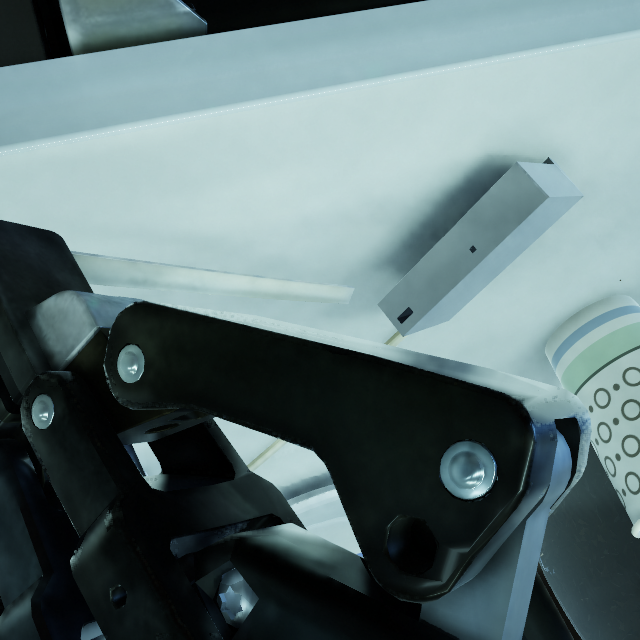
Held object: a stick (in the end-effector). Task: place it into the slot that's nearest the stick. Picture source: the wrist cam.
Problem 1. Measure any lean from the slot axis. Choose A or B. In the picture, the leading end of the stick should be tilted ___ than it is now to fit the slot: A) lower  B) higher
B
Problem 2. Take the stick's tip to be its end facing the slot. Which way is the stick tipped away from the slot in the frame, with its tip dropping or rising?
dropping
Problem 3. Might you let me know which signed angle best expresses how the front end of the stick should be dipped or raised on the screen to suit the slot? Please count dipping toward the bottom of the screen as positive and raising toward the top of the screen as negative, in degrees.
-8.5°
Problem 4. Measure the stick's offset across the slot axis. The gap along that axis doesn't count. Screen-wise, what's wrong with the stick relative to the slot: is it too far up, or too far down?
It's too far up on the screen.
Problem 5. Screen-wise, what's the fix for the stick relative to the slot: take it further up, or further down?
Take it further down on the screen.
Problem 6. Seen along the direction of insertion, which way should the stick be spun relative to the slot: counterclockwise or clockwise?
It should be spun clockwise.
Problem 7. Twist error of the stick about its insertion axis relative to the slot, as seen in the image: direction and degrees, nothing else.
counterclockwise 26.1°
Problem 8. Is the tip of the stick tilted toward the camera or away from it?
away
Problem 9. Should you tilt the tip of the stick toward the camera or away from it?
toward
